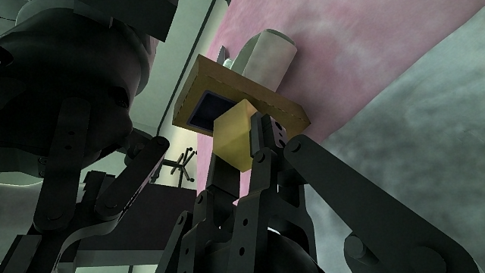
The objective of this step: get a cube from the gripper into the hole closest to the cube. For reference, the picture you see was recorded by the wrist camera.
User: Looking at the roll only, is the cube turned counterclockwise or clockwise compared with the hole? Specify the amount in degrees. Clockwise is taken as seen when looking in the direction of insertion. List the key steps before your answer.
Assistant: Across its leading end, its midline runs from (227, 131) to (258, 111)
Matched to the hole, that would run from (232, 134) to (253, 107)
So it's rolled about 18° clockwise
Answer: 18 degrees clockwise
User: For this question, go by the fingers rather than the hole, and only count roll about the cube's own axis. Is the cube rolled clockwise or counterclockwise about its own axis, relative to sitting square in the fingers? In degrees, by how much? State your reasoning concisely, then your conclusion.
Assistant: Across its leading end, its midline runs from (227, 131) to (258, 111)
Square in the fingers, that would run from (229, 133) to (257, 109)
So it's rolled about 7° clockwise
Answer: 7 degrees clockwise
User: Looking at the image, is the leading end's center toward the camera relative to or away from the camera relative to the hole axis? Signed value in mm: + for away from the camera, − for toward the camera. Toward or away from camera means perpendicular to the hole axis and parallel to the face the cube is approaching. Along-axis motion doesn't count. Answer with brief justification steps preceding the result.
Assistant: Leading end at (242, 121), hole at (217, 116)
Gap along the axis ≈ 6.2 mm
Pushed straight in, it lands at (241, 116)
Its miss has a component of 3.7 px away from the camera
Scale that way ≈ 0.96 px/mm
Offset = 3.7 / 0.96 = 3.9 mm
Answer: 3.9
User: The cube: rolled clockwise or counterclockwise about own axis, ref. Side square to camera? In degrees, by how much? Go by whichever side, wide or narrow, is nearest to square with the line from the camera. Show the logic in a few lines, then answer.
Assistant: Across its leading end, its midline runs from (227, 131) to (258, 111)
Square to the camera, that would run from (222, 123) to (262, 120)
So it's rolled about 36° counterclockwise
Answer: 36 degrees counterclockwise
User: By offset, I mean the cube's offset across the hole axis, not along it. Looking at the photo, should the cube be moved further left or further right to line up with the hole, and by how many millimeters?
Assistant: Further left, 18.2 mm
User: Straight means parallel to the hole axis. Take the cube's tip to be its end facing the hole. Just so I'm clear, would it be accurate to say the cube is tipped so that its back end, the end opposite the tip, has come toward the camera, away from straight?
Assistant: Yes
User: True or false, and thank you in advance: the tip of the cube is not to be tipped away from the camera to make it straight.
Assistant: True
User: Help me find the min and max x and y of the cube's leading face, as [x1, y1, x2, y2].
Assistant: [213, 96, 270, 142]
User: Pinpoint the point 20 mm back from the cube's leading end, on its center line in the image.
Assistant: (243, 140)
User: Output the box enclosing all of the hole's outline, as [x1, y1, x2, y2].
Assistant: [189, 92, 246, 135]
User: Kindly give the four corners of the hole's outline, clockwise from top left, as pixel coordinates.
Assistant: (207, 92), (246, 109), (226, 135), (189, 123)
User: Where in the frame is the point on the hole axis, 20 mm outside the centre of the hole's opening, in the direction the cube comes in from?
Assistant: (219, 134)
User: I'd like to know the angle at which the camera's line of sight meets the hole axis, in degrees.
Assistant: 41
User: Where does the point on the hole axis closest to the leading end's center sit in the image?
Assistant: (218, 121)
